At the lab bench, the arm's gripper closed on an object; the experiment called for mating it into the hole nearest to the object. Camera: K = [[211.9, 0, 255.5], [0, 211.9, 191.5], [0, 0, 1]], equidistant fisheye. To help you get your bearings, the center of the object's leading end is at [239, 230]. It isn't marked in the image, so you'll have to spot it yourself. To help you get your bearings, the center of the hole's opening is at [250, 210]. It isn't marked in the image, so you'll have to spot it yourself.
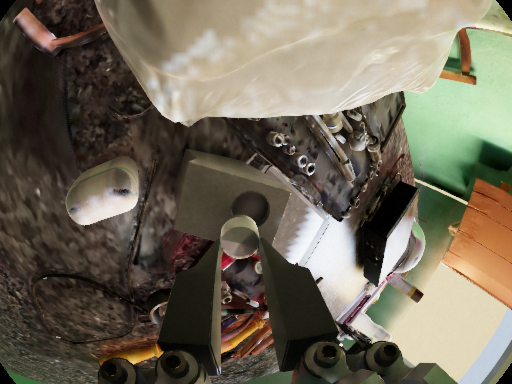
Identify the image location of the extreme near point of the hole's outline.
[248, 191]

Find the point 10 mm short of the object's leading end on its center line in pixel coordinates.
[240, 240]

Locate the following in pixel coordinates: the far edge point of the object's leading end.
[241, 245]

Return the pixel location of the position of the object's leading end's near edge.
[237, 214]

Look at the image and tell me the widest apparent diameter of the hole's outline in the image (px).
39 px

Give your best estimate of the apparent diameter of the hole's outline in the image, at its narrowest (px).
37 px

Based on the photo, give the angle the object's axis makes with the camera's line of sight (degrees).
28°

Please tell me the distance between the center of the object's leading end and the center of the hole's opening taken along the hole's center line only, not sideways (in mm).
18.5 mm

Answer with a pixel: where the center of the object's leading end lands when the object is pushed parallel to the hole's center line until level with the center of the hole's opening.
[239, 218]

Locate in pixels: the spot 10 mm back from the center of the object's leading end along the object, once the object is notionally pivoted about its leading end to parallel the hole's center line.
[239, 239]

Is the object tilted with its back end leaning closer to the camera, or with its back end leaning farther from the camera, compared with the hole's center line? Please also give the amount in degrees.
farther, 4°

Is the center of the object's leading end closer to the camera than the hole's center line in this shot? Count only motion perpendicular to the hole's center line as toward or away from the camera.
no

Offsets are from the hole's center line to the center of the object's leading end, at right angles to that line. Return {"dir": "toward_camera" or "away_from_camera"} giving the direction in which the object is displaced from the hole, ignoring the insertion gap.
{"dir": "away_from_camera"}

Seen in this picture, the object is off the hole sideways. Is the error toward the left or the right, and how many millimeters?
Toward the left, 7.2 mm
